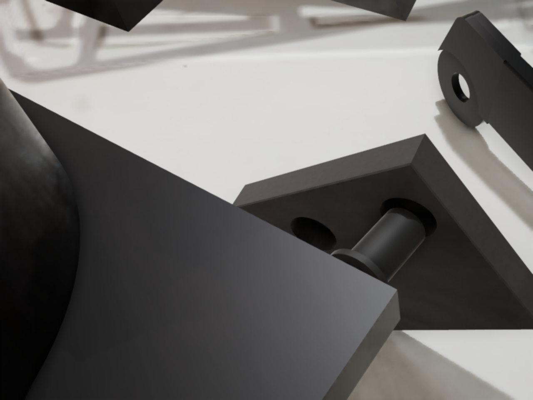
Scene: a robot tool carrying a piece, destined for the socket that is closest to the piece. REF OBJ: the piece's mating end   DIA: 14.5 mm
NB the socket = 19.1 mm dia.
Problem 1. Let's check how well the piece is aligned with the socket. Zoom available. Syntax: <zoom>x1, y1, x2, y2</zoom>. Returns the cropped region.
<zoom>330, 140, 490, 300</zoom>
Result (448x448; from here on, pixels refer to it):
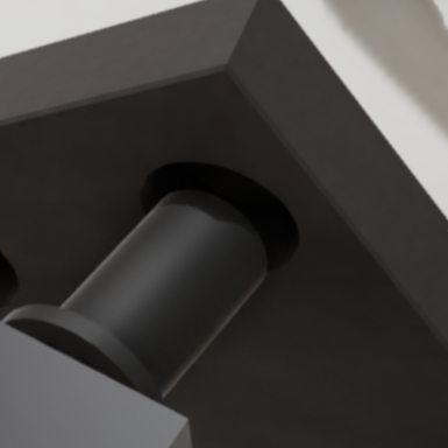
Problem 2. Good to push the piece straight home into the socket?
Not yet. Swing the piece's rear end 13° right and 7° farther from the camera, pivoting on its leading end. Then guide it straight in.
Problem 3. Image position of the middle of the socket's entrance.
(218, 218)
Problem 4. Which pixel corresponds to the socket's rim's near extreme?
(239, 172)
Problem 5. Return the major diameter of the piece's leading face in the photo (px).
129
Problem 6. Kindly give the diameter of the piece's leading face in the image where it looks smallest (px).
83
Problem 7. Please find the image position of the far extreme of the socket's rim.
(199, 260)
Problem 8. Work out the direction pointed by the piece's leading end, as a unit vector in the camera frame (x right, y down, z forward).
[0.63, -0.54, 0.56]
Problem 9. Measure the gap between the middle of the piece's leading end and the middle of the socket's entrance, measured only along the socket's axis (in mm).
4.2
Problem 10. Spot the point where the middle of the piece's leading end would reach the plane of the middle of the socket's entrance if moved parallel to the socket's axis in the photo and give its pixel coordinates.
(222, 215)
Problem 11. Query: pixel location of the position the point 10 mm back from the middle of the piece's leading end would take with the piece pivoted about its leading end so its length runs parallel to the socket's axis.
(179, 309)
